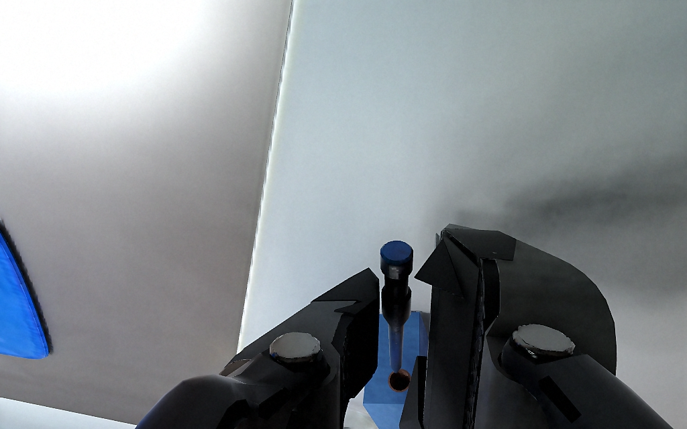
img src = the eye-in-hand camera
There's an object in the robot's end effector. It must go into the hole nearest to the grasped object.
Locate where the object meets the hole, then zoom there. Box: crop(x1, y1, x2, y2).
crop(330, 310, 430, 410)
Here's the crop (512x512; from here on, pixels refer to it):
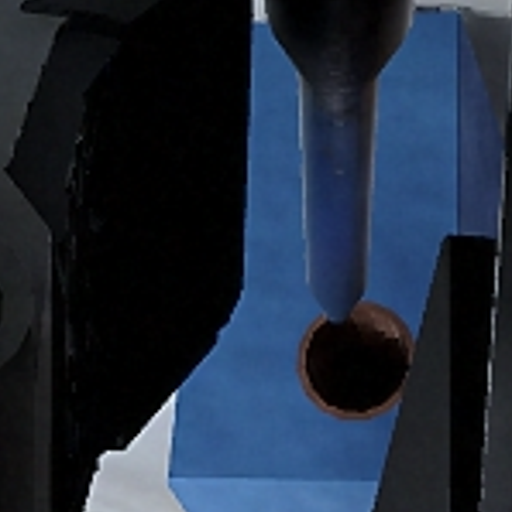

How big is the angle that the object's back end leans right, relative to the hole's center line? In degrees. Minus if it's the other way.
13
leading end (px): (336, 311)
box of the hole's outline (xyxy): [305, 309, 408, 411]
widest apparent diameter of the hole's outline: 106 px
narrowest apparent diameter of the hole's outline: 100 px
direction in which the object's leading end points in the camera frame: [0.08, 0.78, 0.62]
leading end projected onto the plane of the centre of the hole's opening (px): (360, 360)
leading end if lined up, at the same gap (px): (332, 310)
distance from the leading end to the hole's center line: 0.3 mm
